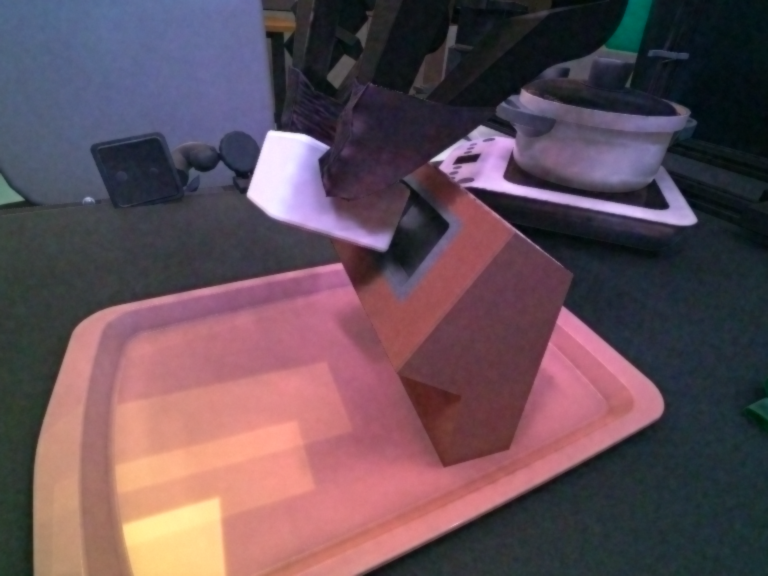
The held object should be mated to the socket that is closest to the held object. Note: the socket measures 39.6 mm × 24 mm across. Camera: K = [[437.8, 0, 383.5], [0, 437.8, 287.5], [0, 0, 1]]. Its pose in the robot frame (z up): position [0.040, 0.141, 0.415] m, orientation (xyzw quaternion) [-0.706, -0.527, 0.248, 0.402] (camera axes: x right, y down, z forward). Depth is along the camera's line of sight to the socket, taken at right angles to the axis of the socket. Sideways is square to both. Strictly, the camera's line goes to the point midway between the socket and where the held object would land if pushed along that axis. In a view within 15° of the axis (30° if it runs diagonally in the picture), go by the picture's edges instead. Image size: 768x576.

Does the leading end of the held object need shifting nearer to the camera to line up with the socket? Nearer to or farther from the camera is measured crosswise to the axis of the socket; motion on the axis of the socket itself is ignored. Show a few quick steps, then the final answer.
Leading end at (376, 211), socket at (401, 228)
Gap along the axis ≈ 6.0 mm
Pushed straight in, it lands at (389, 219)
Its miss has a component of 15.0 px further from the camera
Scale that way ≈ 1.56 px/mm
Offset = 15.0 / 1.56 = 9.6 mm
Answer: Yes
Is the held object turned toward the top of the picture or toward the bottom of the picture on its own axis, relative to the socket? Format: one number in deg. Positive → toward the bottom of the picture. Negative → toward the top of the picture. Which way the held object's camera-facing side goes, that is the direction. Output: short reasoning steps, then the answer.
Across its leading end, its midline runs from (364, 240) to (387, 182)
Matched to the socket, that would run from (362, 238) to (390, 184)
So it's rolled about 15° toward the top of the picture
Answer: -15
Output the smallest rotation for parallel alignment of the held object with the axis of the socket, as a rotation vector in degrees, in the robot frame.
[-8, -1, -1]
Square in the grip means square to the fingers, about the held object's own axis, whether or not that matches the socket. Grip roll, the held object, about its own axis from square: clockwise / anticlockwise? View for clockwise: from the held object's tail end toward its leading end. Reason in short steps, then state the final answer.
Across its leading end, its midline runs from (364, 240) to (387, 182)
Square in the fingers, that would run from (363, 240) to (389, 182)
So it's rolled about 6° anticlockwise
Answer: Anticlockwise
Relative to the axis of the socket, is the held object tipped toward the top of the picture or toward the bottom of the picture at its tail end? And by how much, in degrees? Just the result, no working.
8° down
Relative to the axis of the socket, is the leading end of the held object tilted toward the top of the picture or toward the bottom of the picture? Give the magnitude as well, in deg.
8° up
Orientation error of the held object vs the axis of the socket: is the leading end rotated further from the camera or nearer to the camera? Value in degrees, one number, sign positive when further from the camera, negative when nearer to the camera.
-1
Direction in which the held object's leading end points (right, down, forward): [0.82, 0.24, 0.53]
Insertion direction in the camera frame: [0.75, 0.36, 0.56]
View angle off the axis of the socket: 57°
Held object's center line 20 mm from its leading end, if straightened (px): (327, 182)
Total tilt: 8°
